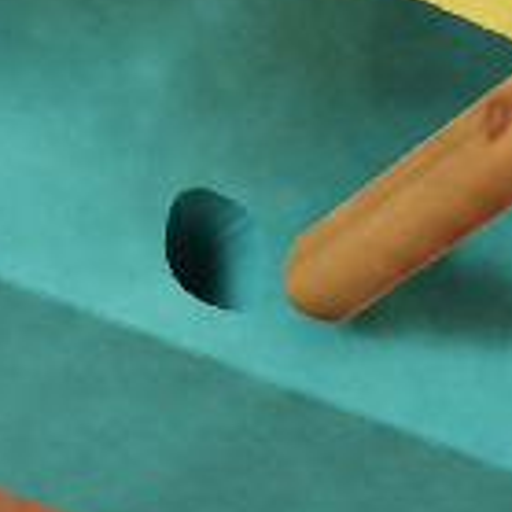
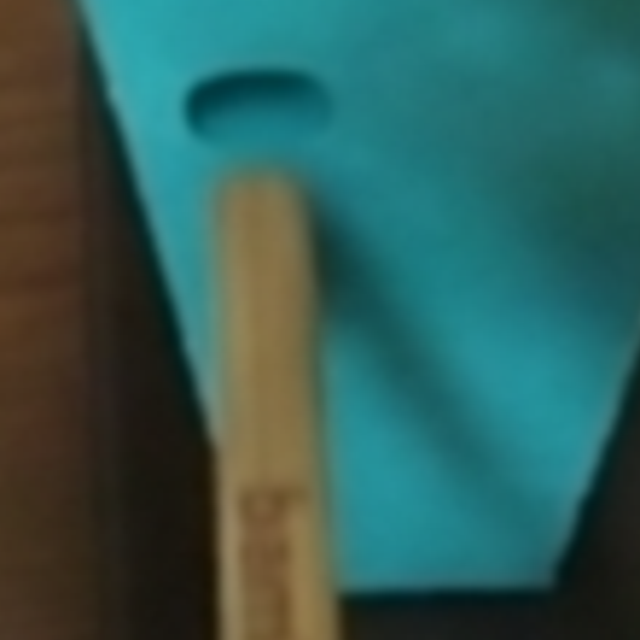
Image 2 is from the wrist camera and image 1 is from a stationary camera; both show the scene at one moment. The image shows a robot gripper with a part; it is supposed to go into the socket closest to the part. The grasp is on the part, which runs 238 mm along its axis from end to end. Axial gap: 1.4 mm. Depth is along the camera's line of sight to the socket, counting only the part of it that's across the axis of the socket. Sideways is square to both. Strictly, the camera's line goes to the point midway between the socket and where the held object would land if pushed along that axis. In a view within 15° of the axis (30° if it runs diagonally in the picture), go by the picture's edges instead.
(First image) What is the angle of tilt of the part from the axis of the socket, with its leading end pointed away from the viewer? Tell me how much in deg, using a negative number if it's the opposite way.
3
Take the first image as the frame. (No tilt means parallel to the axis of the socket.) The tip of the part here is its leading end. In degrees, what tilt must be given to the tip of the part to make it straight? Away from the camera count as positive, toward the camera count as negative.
-3°
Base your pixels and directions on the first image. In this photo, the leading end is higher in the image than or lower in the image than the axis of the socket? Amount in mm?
lower, 7 mm
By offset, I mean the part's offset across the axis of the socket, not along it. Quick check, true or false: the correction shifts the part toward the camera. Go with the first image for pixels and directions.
True
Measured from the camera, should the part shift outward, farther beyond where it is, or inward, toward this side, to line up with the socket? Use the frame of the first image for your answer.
Inward
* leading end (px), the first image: (313, 285)
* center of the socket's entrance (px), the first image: (216, 249)
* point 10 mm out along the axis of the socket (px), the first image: (288, 200)
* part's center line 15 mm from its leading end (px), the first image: (417, 210)
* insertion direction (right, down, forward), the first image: [-0.56, 0.37, 0.74]
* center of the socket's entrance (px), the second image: (258, 109)
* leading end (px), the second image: (259, 187)
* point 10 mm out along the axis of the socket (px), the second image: (266, 213)
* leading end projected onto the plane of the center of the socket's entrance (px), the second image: (258, 173)
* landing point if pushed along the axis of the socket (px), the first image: (303, 291)
